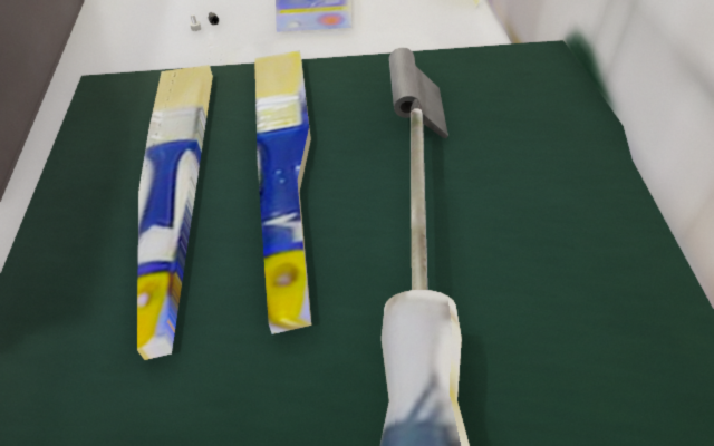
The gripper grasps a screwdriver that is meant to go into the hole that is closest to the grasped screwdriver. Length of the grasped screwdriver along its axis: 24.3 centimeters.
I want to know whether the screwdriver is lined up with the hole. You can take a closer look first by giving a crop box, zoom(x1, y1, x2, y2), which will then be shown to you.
zoom(350, 50, 470, 170)
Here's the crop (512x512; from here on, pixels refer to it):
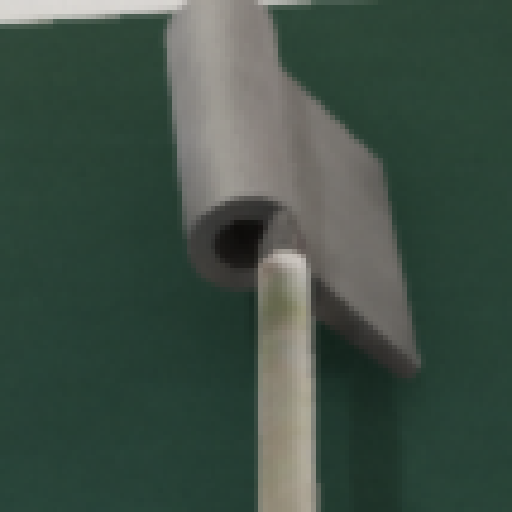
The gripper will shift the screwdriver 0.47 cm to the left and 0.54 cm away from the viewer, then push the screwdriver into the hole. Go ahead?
Not yet. Swing the screwdriver's tail end 4° to the right, pivoting on its leading end. Then make that move, and slide it straight in.
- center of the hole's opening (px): (246, 244)
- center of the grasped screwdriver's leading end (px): (282, 215)
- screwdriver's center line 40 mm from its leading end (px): (291, 453)
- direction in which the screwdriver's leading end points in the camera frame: [0.05, -0.78, 0.63]
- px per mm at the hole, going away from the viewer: 6.6
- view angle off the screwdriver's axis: 38°
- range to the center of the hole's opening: 28.7 cm
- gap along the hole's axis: 0.26 cm
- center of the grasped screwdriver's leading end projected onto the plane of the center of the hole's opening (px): (280, 201)
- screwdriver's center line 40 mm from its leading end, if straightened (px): (316, 450)
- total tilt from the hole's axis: 4°
